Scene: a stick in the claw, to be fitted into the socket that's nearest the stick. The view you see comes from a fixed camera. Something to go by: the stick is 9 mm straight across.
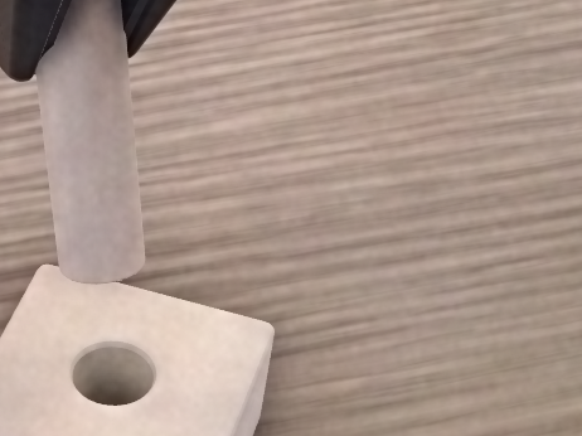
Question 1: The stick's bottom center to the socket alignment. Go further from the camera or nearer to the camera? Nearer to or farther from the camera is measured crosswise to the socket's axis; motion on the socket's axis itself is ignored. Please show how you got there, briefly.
Bottom at (102, 266), socket at (113, 370)
Gap along the axis ≈ 17.2 mm
Pushed straight in, it lands at (99, 376)
Its miss has a component of 6.3 px nearer to the camera
Scale that way ≈ 6.54 px/mm
Offset = 6.3 / 6.54 = 1.0 mm
Answer: further
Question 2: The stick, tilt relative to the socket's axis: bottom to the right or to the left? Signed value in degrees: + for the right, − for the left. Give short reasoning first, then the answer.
Bottom at (102, 266)
20 mm back along its center line: (83, 81)
If it were straight, that would be at (107, 109)
The difference has a component of 26.1 px to the left
At about 10.52 px/mm, that's 26.1 / 10.52 = 2.5 mm
Its upper end leans asin(2.5 / 20) = 7° that way, so its bottom points to the right
Answer: +7
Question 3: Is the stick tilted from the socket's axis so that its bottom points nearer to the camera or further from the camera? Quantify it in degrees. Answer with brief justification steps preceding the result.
If it were straight, the stick would be seen about 47° from end-on
It's seen about 65° from end-on
Its upper end leans 65 - 47 = 18° further from the camera, so its bottom points nearer to the camera
Answer: 18° nearer
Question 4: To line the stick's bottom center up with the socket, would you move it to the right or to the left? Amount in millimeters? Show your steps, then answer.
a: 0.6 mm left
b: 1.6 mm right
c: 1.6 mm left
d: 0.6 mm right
Bottom at (102, 266), socket at (113, 370)
Gap along the axis ≈ 17.2 mm
Pushed straight in, it lands at (99, 376)
Its miss has a component of 13.9 px to the left
Scale that way ≈ 8.78 px/mm
Offset = 13.9 / 8.78 = 1.6 mm
Answer: b
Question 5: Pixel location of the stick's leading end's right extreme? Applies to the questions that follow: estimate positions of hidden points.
(145, 263)
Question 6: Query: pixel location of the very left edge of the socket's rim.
(71, 369)
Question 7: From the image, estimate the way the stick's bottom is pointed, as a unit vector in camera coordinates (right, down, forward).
[0.10, 0.89, 0.44]
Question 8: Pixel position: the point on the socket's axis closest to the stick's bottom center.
(117, 260)
